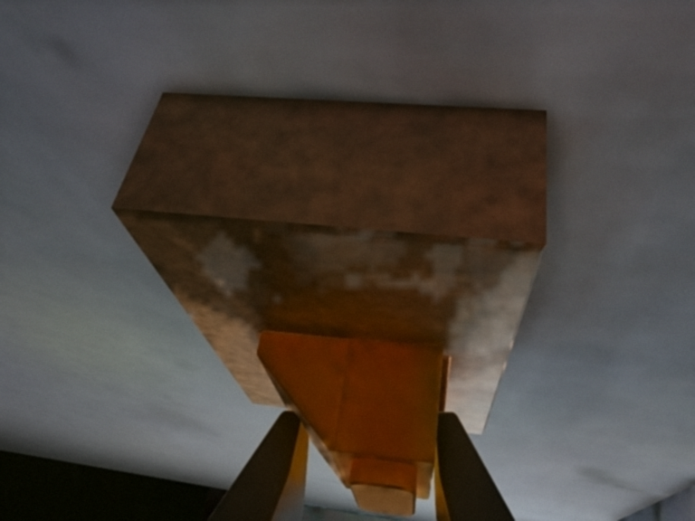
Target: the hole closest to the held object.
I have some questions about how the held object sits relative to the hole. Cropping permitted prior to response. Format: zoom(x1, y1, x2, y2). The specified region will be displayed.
zoom(230, 141, 610, 521)
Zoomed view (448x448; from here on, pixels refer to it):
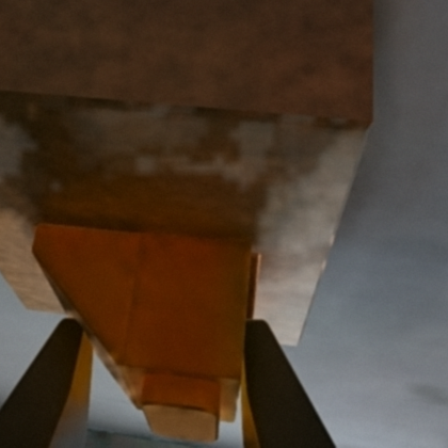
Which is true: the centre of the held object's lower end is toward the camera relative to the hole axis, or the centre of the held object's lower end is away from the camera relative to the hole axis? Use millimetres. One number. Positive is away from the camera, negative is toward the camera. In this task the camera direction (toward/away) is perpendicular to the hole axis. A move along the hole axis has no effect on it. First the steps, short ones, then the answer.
Leading end at (149, 270), hole at (151, 280)
Gap along the axis ≈ 0.8 mm
Pushed straight in, it lands at (150, 266)
Its miss has a component of 14.4 px toward the camera
Scale that way ≈ 2.04 px/mm
Offset = 14.4 / 2.04 = 7.1 mm
So: -7.1
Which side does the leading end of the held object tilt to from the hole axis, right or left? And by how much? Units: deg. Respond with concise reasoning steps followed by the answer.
Leading end at (149, 270)
20 mm back along its center line: (131, 396)
If it were straight, that would be at (128, 395)
The difference has a component of 3.2 px right
At about 6.65 px/mm, that's 3.2 / 6.65 = 0.5 mm
Its back end leans asin(0.5 / 20) = 1° that way, so its leading end points left
So: 1 degree left
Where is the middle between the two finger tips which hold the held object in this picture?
(176, 328)
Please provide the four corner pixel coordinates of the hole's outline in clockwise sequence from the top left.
(29, 225), (261, 252), (252, 326), (70, 301)
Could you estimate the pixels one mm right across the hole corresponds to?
5.8
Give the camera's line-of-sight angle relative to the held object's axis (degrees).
70
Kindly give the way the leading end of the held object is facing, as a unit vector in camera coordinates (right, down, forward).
[0.14, -0.85, 0.50]
